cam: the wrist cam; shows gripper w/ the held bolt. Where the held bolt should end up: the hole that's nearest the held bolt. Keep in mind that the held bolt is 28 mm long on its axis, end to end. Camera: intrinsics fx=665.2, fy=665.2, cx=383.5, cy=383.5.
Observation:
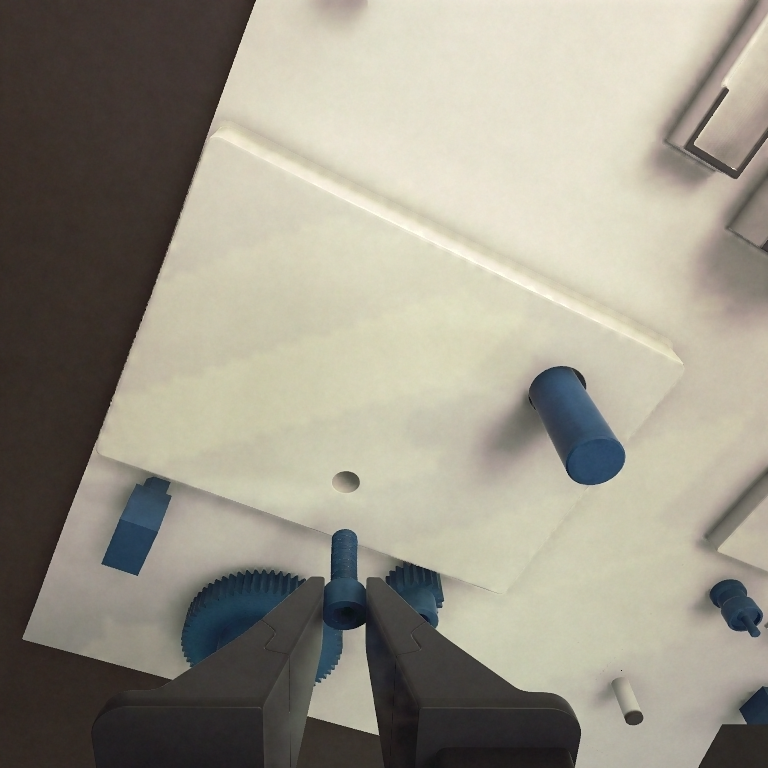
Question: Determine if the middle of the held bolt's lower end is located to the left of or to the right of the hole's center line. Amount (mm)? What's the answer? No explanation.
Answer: Left, 0.2 mm
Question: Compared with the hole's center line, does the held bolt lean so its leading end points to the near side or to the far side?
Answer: Near side
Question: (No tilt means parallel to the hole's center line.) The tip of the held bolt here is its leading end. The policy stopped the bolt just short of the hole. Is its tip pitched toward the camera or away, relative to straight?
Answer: Its tip is pitched toward the camera.
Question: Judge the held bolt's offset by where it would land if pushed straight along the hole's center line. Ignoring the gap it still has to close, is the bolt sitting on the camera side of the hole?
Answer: No
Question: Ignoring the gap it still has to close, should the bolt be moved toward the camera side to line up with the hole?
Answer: Yes
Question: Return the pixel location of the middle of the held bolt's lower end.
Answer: (344, 538)
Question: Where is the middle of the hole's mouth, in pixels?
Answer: (345, 482)
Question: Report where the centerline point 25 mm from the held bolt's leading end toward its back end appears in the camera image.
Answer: (344, 607)
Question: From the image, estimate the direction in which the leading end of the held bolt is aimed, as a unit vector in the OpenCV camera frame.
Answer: [-0.05, -0.56, 0.83]
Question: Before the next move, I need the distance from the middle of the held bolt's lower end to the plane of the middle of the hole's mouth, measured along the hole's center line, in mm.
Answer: 20.1 mm
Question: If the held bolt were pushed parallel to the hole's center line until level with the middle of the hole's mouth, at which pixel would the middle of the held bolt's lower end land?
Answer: (345, 496)
